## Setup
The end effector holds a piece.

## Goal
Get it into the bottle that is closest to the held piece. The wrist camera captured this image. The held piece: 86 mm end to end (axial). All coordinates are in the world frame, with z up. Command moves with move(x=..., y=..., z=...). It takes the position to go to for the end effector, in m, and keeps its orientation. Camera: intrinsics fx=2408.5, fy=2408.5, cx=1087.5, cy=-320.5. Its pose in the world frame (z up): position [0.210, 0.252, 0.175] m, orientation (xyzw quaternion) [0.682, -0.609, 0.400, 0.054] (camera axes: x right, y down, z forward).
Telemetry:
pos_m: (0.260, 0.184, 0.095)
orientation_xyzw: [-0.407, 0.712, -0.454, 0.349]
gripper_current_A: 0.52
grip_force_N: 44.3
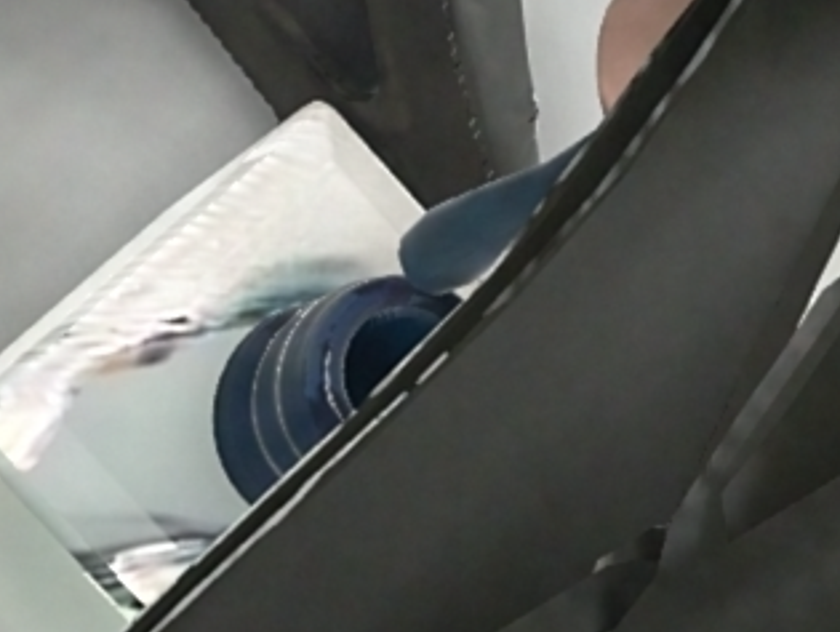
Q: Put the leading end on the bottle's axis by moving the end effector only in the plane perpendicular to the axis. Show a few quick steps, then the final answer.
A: Now at (0.260, 0.184, 0.095)
Move by (-0.005, -0.001, 0.000)
x: 0.260 - 0.005 = 0.255
y: 0.184 - 0.001 = 0.183
z: 0.095 + 0.000 = 0.095
=> move(x=0.255, y=0.183, z=0.095)
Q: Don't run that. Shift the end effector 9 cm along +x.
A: move(x=0.350, y=0.184, z=0.095)
